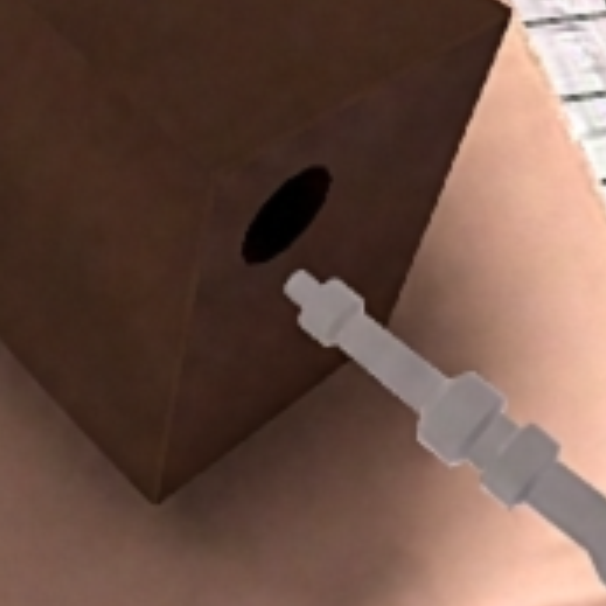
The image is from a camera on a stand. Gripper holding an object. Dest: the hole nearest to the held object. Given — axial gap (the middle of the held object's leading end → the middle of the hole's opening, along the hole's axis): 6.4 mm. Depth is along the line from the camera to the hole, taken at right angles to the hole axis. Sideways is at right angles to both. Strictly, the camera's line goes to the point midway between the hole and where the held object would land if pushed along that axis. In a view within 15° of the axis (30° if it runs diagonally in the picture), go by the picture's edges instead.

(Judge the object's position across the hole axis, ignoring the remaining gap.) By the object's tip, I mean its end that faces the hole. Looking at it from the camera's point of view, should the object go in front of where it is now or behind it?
behind
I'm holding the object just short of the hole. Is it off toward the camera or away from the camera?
It's off toward the camera.
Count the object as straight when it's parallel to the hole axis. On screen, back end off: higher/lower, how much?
Higher, 2°
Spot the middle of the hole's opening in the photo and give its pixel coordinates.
(287, 215)
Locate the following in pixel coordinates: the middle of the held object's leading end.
(294, 281)
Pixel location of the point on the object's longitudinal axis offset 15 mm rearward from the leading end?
(451, 410)
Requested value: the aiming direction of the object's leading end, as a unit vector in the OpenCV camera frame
[-0.76, -0.55, 0.35]
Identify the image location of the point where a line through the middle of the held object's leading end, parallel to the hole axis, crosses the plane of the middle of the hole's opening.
(234, 228)
